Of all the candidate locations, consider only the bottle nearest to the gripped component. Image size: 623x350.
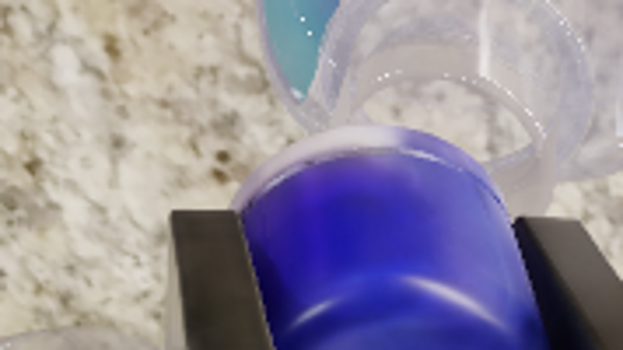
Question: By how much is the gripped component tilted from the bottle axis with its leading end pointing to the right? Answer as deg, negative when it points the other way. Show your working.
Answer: Leading end at (363,239)
10 mm back along its center line: (377,306)
If it were straight, that would be at (349,295)
The difference has a component of 29.9 px to the right
At about 10.13 px/mm, that's 29.9 / 10.13 = 3.0 mm
Its back end leans asin(3.0 / 10) = 17° that way, so its leading end points to the left
Answer: -17

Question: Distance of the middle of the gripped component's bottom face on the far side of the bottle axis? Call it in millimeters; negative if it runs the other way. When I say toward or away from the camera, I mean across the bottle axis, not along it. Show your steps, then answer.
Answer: Leading end at (363,239), bottle at (437,166)
Gap along the axis ≈ 10.0 mm
Pushed straight on, it lands at (375,189)
Its miss has a component of 37.2 px further from the camera
Scale that way ≈ 7.66 px/mm
Offset = 37.2 / 7.66 = 4.9 mm
Answer: 4.9

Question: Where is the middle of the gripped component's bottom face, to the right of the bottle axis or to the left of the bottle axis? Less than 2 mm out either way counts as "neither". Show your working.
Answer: Leading end at (363,239), bottle at (437,166)
Gap along the axis ≈ 10.0 mm
Pushed straight on, it lands at (375,189)
Its miss has a component of 56.1 px to the left
Scale that way ≈ 9.2 px/mm
Offset = 56.1 / 9.2 = 6.1 mm
Answer: Left
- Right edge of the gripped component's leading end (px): (504,248)
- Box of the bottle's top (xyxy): [324, 65, 556, 264]
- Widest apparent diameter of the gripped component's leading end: 289 px
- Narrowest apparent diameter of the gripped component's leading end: 221 px
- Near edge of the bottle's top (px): (460,67)
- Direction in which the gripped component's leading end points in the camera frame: [0.00, -0.45, 0.89]
